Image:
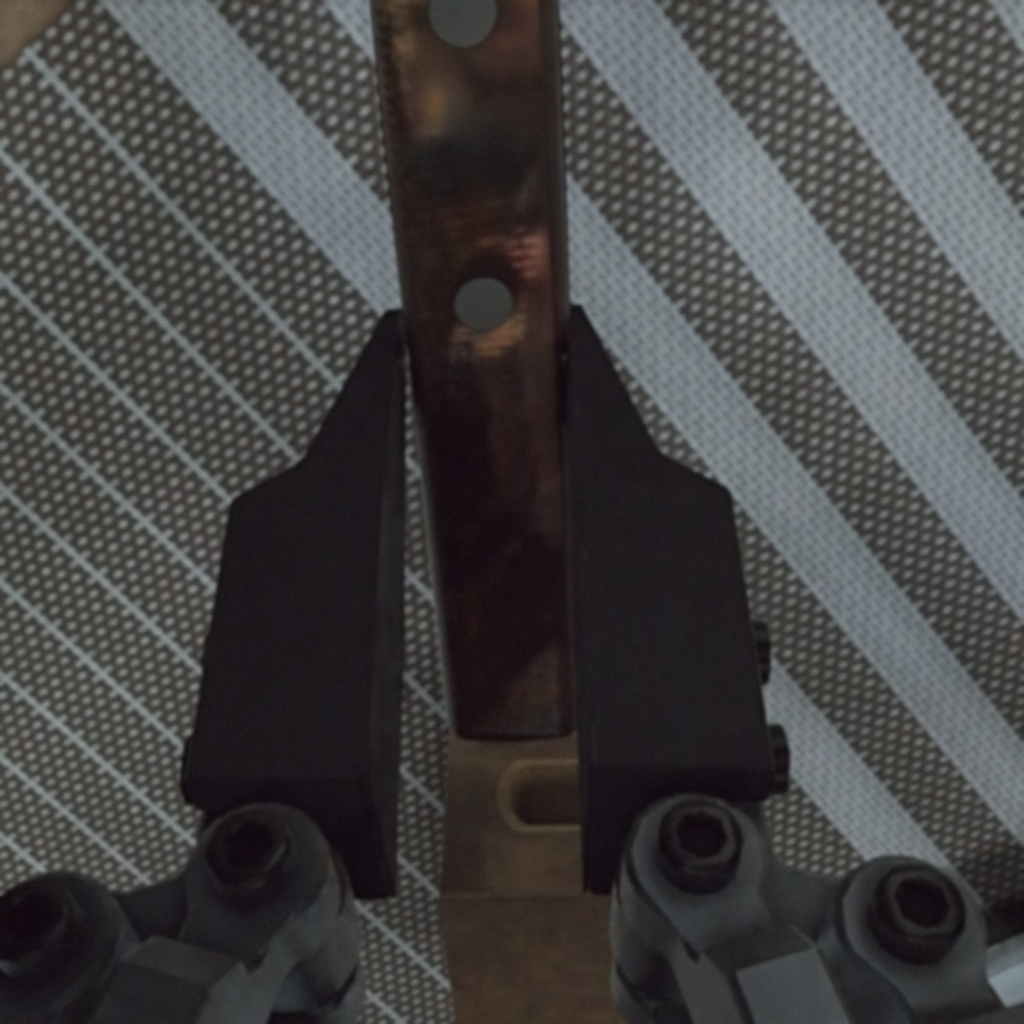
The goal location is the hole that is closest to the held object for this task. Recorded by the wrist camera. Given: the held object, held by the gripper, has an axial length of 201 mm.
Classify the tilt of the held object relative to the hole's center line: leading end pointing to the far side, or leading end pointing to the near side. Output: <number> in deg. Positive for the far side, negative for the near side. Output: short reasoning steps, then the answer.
If it were straight, the held object would be seen about 43° from end-on
It's seen about 43° from end-on
Its tail end leans 43 - 43 = 0°
Answer: 0

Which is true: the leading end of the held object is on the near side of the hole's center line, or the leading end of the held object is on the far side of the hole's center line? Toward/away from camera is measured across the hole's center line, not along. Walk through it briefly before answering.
Leading end at (515, 721), hole at (578, 793)
Gap along the axis ≈ 13.2 mm
Pushed straight in, it lands at (519, 788)
Its miss has a component of 6.7 px to the far side
Scale that way ≈ 5.71 px/mm
Offset = 6.7 / 5.71 = 1.2 mm
Answer: far side

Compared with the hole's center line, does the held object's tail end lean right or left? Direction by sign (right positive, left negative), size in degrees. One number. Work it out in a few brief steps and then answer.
Leading end at (515, 721)
50 mm back along its center line: (494, 397)
If it were straight, that would be at (497, 395)
The difference has a component of 3.2 px left
At about 9.38 px/mm, that's 3.2 / 9.38 = 0.3 mm
Its tail end leans asin(0.3 / 50) = 0° that way
Answer: 0

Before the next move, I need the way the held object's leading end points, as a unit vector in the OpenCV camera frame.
[0.05, 0.80, 0.60]

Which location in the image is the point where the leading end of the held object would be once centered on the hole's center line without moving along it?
(577, 726)
